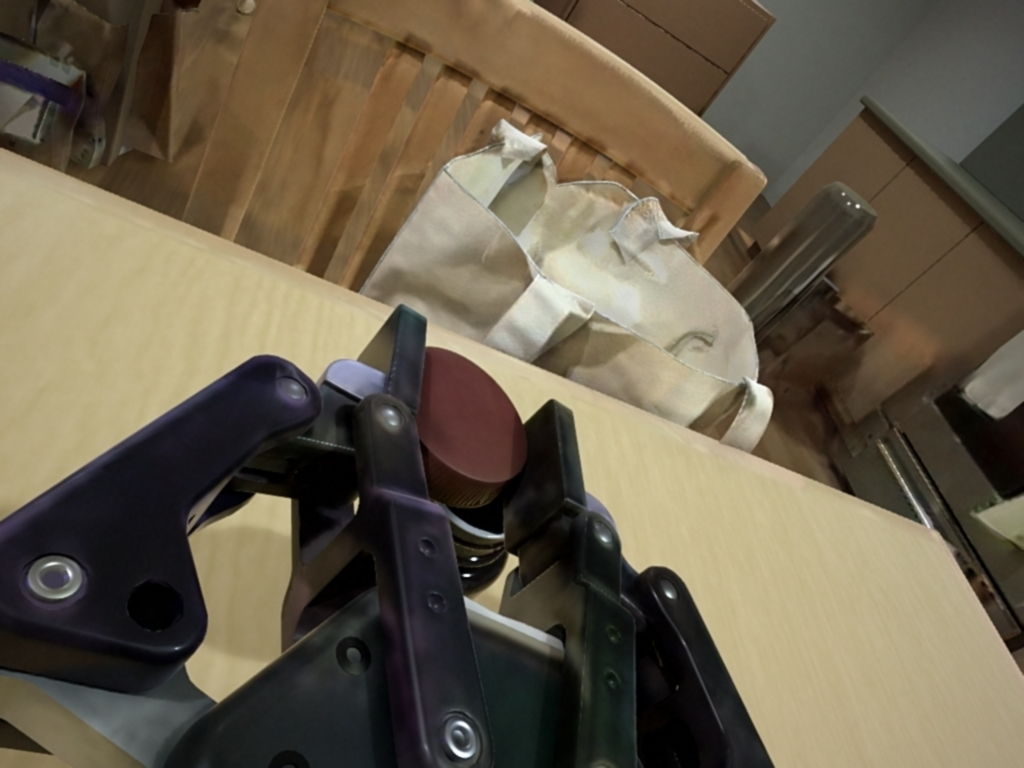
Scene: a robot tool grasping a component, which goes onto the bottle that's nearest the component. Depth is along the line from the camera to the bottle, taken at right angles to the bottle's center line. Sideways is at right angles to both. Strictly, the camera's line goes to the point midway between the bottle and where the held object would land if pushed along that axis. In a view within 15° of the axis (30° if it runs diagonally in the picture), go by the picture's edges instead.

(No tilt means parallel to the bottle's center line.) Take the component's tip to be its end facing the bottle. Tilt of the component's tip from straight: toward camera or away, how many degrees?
Toward, 4°
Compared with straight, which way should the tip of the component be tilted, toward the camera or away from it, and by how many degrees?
Away from the camera, 4°
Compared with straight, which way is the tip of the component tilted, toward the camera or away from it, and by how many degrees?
Toward the camera, 4°
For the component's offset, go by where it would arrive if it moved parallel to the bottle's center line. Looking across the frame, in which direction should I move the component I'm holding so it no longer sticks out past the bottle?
To the right.
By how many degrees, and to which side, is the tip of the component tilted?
7° to the left
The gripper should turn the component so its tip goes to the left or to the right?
So the tip goes to the right.
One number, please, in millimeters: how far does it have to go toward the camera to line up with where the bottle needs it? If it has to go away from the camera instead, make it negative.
-22.3 mm
